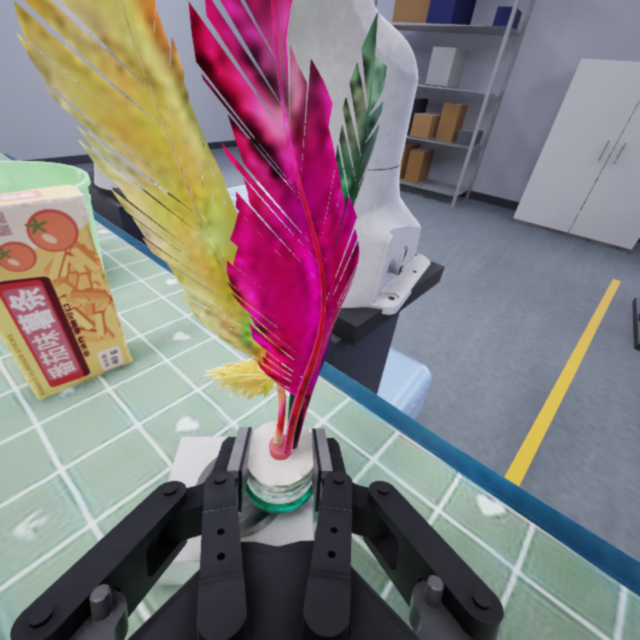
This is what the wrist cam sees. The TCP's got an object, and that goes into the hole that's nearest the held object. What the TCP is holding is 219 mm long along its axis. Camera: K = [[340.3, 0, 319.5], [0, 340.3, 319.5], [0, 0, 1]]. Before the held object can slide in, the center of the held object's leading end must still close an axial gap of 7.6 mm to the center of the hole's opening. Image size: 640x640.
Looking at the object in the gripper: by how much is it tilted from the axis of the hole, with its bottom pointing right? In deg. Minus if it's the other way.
1
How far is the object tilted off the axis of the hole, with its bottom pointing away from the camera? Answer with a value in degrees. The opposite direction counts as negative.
1
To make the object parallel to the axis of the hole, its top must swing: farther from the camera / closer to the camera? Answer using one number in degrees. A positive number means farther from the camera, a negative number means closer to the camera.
1
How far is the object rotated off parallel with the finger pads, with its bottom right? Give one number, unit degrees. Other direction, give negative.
2
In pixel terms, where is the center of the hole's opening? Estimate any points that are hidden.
x=241, y=488
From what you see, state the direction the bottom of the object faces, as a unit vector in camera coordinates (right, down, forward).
[-0.07, 0.80, 0.60]
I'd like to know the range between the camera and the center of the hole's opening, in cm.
21.9 cm
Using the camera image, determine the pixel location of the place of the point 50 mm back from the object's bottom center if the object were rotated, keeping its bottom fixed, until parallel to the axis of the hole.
x=282, y=419
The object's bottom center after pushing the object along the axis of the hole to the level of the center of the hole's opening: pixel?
x=280, y=482
